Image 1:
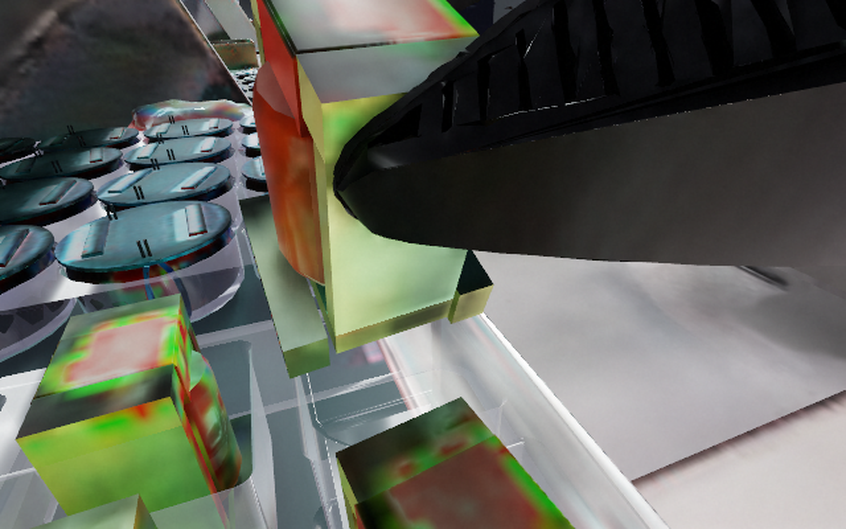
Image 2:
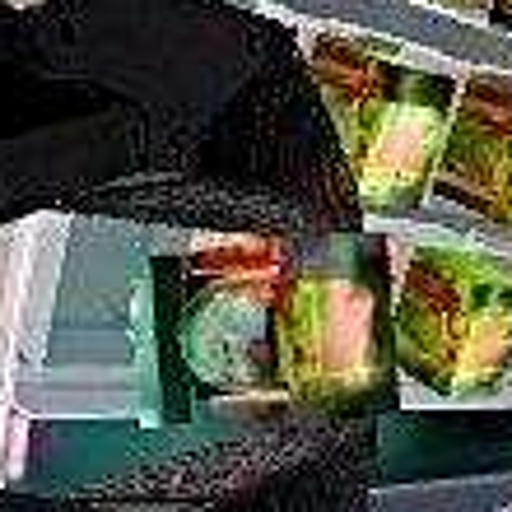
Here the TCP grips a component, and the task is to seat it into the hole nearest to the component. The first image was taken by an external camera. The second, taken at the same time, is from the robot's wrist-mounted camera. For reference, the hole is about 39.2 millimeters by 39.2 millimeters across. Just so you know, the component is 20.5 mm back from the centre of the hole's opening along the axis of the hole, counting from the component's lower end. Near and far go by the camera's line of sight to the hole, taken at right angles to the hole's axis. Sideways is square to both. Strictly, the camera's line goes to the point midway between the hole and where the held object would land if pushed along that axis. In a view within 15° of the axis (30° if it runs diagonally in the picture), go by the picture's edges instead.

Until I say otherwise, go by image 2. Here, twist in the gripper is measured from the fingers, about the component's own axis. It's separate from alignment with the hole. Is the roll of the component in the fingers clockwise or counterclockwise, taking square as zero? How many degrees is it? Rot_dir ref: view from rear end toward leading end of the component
0°

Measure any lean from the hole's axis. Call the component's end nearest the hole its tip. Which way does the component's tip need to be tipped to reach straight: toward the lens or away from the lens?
Toward the lens, by 13°.

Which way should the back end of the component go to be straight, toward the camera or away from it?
Away from the camera, by 13°.

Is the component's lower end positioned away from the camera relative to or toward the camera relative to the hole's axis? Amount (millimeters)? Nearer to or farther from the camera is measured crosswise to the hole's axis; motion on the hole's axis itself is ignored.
Away, 3.2 mm

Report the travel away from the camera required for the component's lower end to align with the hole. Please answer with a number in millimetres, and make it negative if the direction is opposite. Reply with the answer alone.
-3.2

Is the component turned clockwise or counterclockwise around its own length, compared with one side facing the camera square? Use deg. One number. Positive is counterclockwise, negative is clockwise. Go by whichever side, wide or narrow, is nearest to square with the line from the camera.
+1

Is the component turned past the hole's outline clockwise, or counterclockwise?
counterclockwise

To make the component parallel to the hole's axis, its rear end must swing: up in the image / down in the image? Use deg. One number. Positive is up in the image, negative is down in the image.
-20

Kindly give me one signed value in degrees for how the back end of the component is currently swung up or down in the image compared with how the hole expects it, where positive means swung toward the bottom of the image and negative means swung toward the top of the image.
-20°

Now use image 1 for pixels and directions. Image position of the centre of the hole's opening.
(387, 362)

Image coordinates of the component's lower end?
(361, 288)

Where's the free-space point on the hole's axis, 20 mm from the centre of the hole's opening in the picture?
(380, 285)

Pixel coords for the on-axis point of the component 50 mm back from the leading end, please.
(367, 28)

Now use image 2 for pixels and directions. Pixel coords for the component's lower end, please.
(195, 336)

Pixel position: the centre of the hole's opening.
(136, 302)

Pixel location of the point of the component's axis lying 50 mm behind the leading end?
(343, 325)

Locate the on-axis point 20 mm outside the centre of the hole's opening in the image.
(178, 336)

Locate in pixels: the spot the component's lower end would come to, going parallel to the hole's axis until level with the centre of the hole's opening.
(152, 301)

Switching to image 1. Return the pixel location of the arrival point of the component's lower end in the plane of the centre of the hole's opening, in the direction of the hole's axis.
(370, 367)

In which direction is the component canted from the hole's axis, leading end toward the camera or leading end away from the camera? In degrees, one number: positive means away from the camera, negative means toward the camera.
+23

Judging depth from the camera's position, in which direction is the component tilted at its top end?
Toward the camera's position
